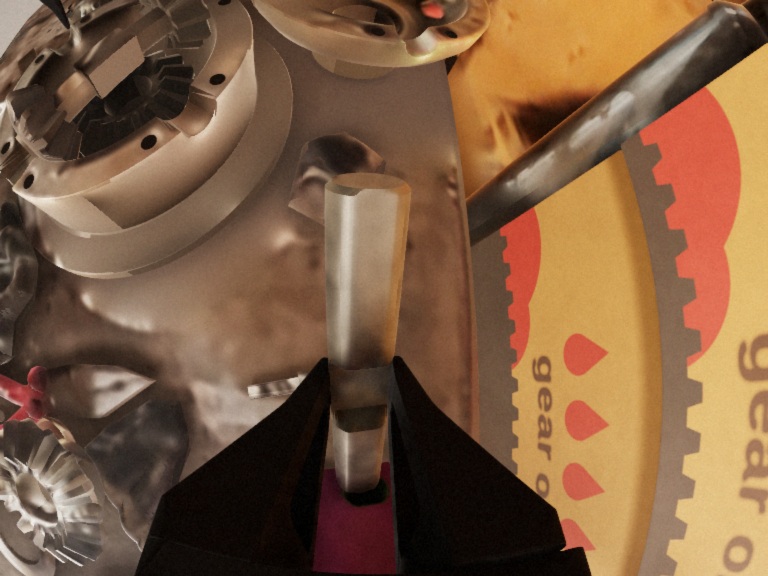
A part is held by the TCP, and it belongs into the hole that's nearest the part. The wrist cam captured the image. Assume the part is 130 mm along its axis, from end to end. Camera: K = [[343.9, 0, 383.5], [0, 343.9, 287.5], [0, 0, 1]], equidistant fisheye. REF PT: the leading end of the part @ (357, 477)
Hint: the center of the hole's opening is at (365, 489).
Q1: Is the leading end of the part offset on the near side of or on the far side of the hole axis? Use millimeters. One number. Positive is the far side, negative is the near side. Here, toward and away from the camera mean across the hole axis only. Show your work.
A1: Leading end at (357, 477), hole at (365, 489)
Gap along the axis ≈ 3.5 mm
Pushed straight in, it lands at (357, 481)
Its miss has a component of 7.7 px to the far side
Scale that way ≈ 1.6 px/mm
Offset = 7.7 / 1.6 = 4.8 mm
=> 4.8

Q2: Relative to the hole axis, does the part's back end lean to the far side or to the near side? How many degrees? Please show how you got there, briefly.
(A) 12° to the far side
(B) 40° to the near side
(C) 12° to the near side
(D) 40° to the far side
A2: Leading end at (357, 477)
50 mm back along its center line: (359, 412)
If it were straight, that would be at (360, 393)
The difference has a component of 17.0 px to the near side
At about 1.63 px/mm, that's 17.0 / 1.63 = 10.4 mm
Its back end leans asin(10.4 / 50) = 12° that way, so its leading end points to the far side
=> C

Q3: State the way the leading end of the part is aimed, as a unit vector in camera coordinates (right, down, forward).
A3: [-0.07, 0.86, 0.51]

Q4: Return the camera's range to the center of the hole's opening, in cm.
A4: 16.7 cm

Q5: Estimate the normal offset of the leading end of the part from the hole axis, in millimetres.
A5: 6.0
